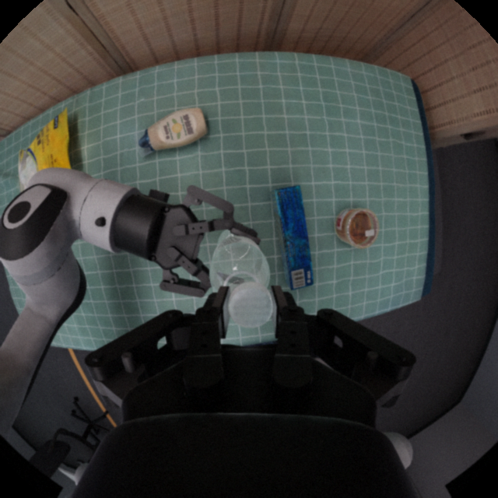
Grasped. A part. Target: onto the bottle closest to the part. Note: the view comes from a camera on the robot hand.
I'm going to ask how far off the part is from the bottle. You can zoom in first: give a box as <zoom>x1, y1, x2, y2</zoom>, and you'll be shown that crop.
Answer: <zoom>190, 260, 290, 360</zoom>
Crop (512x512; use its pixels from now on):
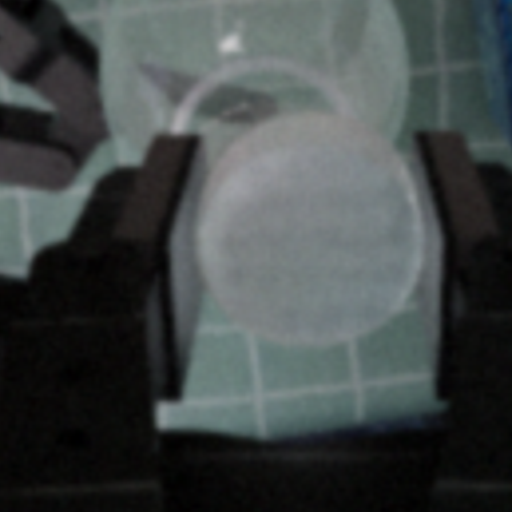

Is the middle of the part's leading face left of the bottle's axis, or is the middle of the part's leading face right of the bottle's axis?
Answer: right

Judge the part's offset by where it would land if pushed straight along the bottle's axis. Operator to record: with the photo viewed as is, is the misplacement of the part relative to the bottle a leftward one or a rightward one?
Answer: Rightward
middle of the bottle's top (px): [269, 181]
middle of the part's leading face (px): [308, 210]
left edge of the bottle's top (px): [183, 195]
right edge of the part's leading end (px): [416, 194]
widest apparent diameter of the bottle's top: 175 px
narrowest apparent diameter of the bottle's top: 158 px
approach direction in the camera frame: [-0.08, -0.20, 0.98]
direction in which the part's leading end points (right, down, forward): [0.00, -0.19, 0.98]
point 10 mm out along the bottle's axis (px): [273, 210]
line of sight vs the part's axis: 24°
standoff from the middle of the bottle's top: 11.0 mm
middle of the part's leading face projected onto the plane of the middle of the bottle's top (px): [302, 179]
